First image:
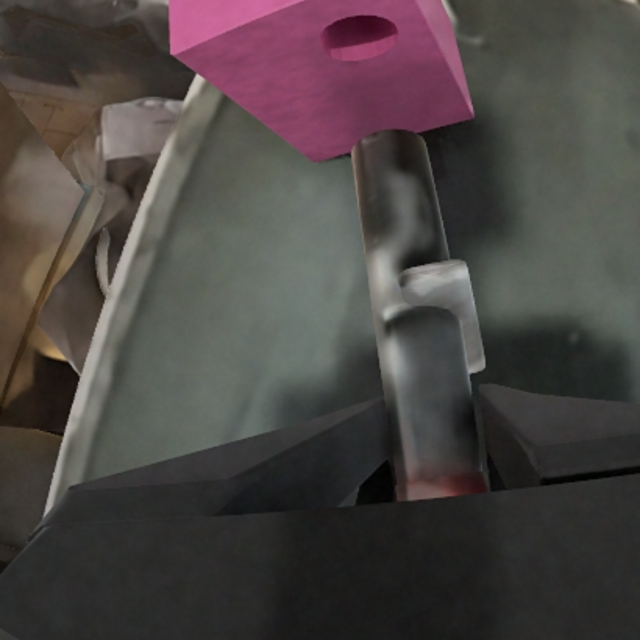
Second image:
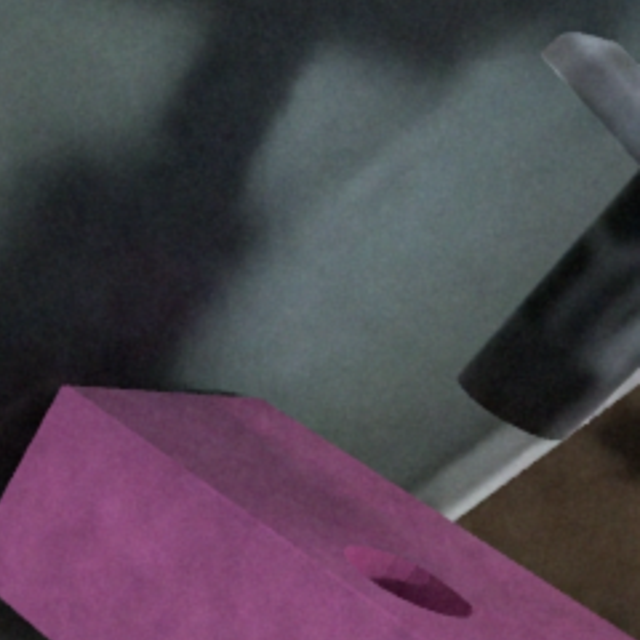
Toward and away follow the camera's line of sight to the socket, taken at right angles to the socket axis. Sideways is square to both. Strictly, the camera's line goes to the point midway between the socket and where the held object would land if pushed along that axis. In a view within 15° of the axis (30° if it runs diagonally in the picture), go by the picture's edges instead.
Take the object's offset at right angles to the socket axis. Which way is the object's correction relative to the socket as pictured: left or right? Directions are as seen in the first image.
Left

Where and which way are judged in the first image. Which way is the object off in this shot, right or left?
It's off to the right.

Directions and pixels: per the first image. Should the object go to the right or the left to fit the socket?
It should go to the left.

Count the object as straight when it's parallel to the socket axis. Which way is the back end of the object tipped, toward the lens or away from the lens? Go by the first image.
Toward the lens

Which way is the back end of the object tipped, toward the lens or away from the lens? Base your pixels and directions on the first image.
Toward the lens

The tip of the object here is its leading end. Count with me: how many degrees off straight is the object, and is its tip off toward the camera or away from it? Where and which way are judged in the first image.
10.4 degrees, away from the camera.
